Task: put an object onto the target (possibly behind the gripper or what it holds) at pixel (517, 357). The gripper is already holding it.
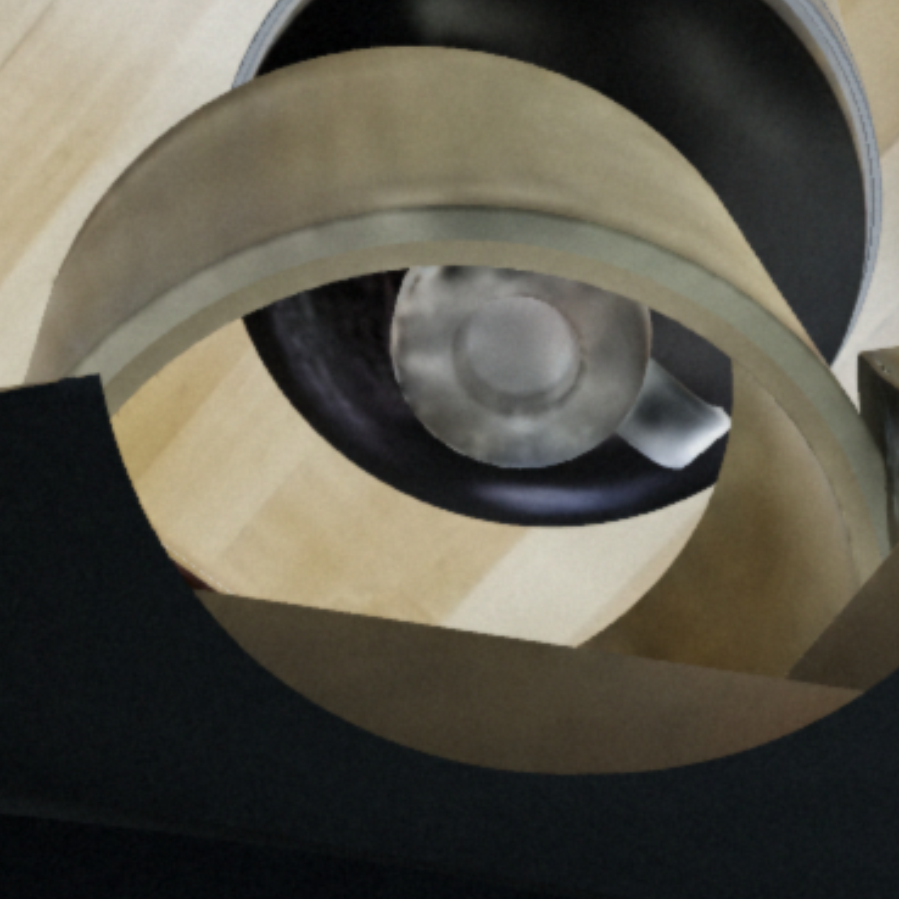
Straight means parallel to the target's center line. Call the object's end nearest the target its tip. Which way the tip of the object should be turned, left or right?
It should be turned to the right.
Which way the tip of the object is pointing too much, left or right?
It points too much to the left.
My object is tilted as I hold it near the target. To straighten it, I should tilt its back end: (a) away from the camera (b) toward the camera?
a
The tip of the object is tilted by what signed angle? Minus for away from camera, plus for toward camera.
-4.4°
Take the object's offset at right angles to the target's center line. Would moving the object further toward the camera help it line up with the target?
Yes
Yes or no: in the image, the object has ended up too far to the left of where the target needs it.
Yes
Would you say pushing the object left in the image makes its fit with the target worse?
Yes
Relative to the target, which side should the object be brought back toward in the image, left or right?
Right
